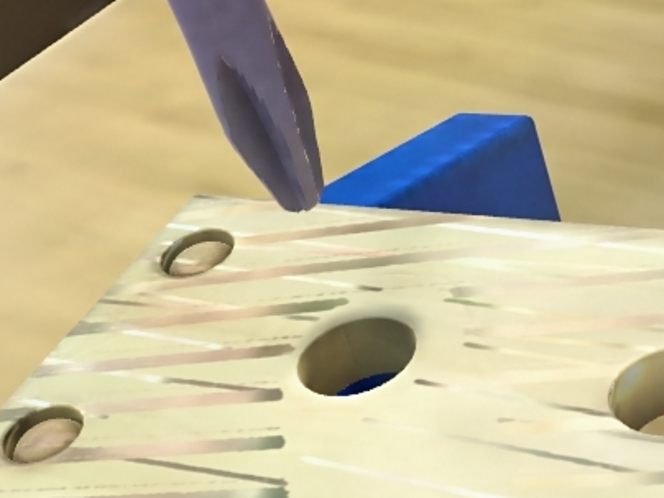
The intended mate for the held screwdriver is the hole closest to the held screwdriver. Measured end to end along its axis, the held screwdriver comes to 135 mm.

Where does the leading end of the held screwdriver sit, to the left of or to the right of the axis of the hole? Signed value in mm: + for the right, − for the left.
0.4

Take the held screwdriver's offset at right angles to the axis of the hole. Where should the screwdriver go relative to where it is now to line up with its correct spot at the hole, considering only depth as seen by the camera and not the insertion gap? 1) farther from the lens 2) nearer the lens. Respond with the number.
1

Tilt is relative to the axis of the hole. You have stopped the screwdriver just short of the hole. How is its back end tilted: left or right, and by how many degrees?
Left, 3°

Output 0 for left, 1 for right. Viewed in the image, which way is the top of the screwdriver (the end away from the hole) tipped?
0

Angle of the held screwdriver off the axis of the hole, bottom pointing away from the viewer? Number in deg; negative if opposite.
1

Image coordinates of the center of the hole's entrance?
(356, 355)

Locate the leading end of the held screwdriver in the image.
(305, 202)

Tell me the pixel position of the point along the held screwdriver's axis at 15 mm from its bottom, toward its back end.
(257, 93)

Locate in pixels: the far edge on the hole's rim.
(344, 322)

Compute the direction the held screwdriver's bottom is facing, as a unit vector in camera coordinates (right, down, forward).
[0.36, 0.75, 0.55]

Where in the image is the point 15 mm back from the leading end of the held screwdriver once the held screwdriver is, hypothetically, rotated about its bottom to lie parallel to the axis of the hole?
(265, 89)

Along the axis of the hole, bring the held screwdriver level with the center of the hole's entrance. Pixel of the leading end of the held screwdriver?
(363, 364)

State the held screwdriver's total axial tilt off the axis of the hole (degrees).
3
